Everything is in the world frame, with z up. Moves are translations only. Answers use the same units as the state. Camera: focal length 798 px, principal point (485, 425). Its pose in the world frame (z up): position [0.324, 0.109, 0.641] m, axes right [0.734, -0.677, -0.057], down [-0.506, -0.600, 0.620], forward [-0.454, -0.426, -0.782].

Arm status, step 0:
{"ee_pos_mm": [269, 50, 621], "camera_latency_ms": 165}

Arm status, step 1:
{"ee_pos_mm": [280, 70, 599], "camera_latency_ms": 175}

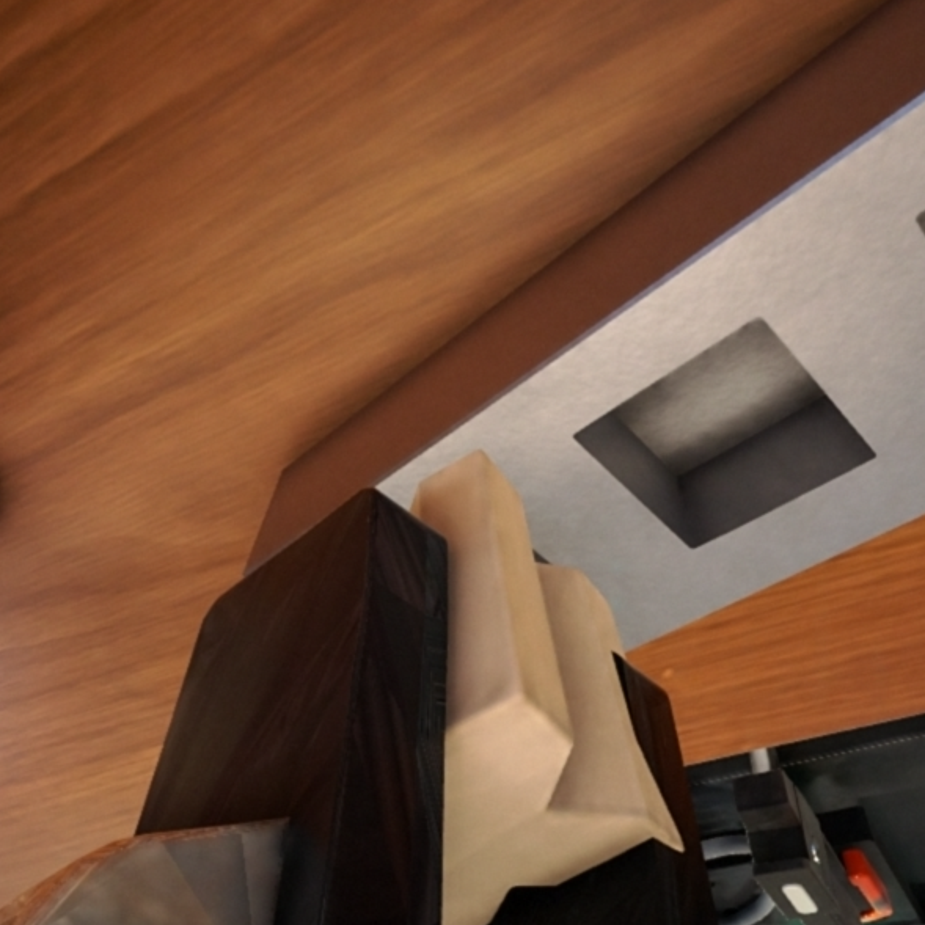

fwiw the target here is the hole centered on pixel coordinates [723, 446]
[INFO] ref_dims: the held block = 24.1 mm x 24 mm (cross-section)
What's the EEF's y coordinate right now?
70

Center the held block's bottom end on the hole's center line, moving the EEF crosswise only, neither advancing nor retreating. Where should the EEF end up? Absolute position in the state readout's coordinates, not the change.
[301, 46, 599]

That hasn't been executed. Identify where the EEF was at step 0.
[269, 50, 621]

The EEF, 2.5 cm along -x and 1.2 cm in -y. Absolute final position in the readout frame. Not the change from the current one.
[255, 58, 599]

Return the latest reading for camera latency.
175 ms
